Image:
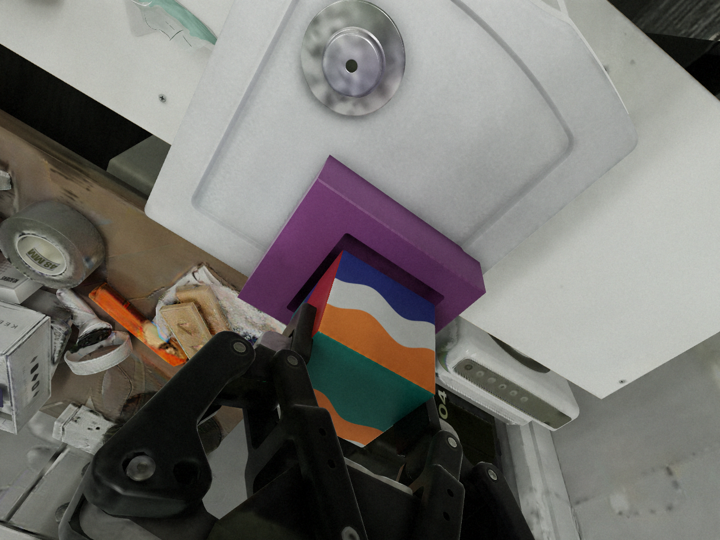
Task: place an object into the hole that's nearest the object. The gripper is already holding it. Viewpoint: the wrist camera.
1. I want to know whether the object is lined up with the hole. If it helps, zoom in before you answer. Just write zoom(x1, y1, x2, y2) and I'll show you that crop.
zoom(190, 180, 500, 490)
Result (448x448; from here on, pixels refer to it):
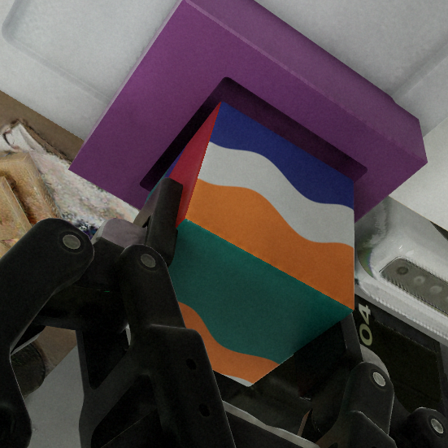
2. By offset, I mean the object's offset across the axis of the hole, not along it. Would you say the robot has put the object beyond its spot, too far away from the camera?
Yes
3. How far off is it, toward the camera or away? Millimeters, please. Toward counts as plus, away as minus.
-3.4 mm
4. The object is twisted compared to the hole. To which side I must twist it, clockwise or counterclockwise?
Clockwise
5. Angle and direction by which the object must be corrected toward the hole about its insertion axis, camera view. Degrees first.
2° clockwise
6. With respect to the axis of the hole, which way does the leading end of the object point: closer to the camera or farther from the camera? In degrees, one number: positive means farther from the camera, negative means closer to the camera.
-1
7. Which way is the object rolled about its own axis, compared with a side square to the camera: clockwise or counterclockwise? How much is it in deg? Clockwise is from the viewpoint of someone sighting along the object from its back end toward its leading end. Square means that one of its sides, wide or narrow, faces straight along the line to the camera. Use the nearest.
clockwise, 24°
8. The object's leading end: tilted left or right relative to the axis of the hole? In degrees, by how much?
right, 1°
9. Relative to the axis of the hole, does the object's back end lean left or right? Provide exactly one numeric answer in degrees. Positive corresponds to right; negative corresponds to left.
-1
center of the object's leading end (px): (247, 187)
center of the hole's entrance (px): (249, 177)
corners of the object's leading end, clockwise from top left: (221, 98), (355, 179), (267, 260), (147, 194)
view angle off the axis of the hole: 40°
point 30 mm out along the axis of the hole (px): (238, 235)
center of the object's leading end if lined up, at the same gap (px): (248, 180)
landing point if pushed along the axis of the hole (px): (247, 184)
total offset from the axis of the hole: 3.4 mm
